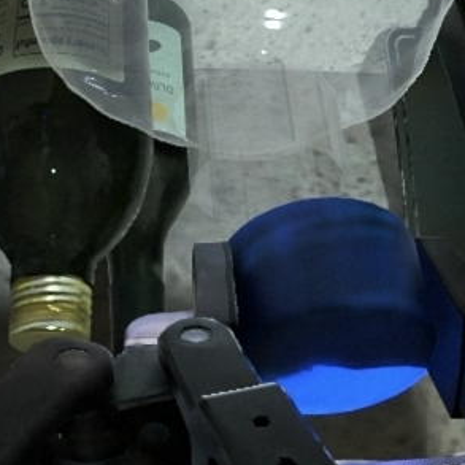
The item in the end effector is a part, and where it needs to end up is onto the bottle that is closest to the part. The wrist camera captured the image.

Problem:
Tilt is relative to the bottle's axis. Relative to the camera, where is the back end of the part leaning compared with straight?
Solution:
Toward the camera
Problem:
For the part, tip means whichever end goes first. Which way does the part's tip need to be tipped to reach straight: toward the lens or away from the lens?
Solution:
Toward the lens, by 12°.
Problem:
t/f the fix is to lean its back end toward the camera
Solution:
false
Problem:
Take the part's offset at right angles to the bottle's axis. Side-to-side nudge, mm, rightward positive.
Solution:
-8 mm
